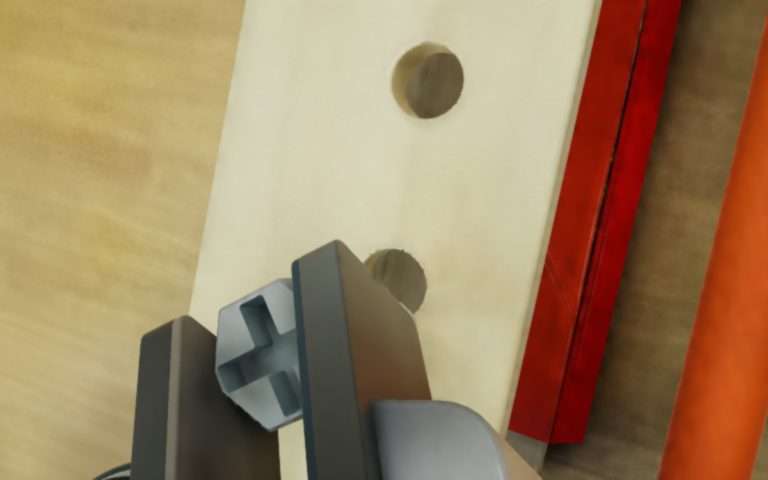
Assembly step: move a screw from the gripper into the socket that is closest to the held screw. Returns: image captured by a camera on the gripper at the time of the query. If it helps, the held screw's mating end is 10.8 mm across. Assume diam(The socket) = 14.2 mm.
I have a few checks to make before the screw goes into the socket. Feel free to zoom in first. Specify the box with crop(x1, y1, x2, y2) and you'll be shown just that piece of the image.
crop(260, 210, 490, 440)
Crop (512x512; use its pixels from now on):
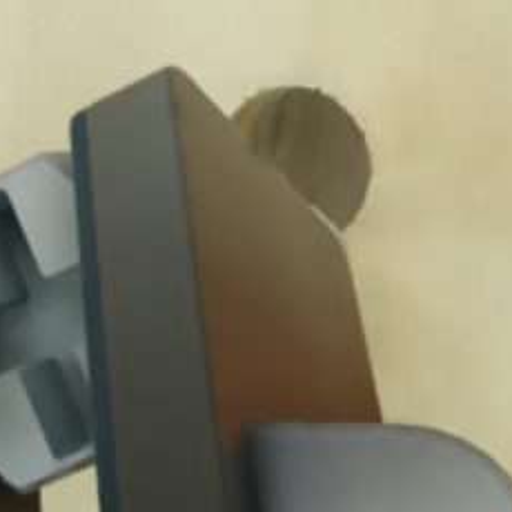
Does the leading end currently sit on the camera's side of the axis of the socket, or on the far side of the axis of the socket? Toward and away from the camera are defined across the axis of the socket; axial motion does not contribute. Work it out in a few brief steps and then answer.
Leading end at (310, 258), socket at (290, 167)
Gap along the axis ≈ 7.7 mm
Pushed straight in, it lands at (336, 247)
Its miss has a component of 19.5 px towards the camera
Scale that way ≈ 10.82 px/mm
Offset = 19.5 / 10.82 = 1.8 mm
Answer: Camera's side
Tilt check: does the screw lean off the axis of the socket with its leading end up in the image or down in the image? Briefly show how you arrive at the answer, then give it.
Leading end at (310, 258)
50 mm back along its center line: (39, 321)
If it were straight, that would be at (47, 365)
The difference has a component of 44.6 px up in the image
At about 17.39 px/mm, that's 44.6 / 17.39 = 2.6 mm
Its rear end leans asin(2.6 / 50) = 3° that way, so its leading end points down in the image
Answer: Down
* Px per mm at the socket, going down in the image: 11.4
